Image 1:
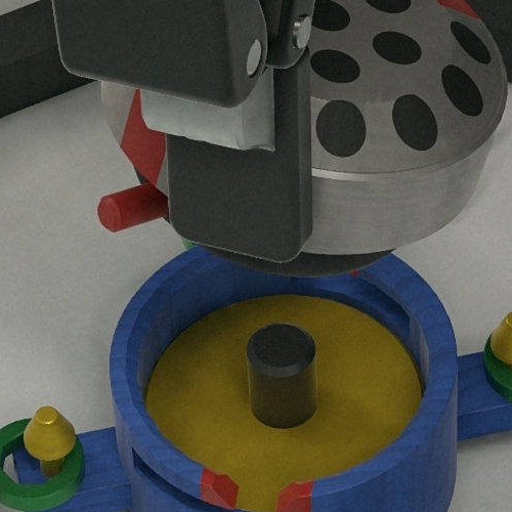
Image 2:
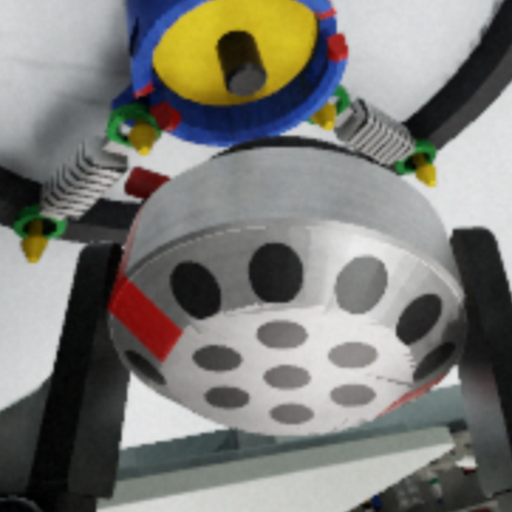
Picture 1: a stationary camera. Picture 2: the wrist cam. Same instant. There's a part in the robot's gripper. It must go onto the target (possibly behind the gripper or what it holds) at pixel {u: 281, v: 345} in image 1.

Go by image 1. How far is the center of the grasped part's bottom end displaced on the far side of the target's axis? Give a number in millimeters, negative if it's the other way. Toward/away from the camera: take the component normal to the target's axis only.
0.0

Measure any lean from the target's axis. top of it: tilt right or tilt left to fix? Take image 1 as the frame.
left

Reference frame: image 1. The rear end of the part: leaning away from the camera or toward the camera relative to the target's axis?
away

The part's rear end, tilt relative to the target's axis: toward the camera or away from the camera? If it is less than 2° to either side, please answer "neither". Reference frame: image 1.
away
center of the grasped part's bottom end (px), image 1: x=273, y=179
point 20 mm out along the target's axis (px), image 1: x=277, y=271
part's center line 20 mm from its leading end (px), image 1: x=302, y=87
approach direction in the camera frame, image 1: [0.06, 0.63, 0.77]
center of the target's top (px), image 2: x=247, y=83
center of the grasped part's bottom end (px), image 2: x=286, y=217
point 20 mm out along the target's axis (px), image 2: x=263, y=137
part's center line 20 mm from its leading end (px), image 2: x=287, y=298
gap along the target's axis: 43.8 mm
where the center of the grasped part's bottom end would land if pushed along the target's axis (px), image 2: x=246, y=82
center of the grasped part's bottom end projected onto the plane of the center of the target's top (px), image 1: x=282, y=345

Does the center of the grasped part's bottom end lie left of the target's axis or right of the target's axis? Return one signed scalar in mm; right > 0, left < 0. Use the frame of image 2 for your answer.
0.0

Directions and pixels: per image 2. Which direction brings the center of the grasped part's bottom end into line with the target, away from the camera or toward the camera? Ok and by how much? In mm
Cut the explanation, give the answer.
away, 0.1 mm
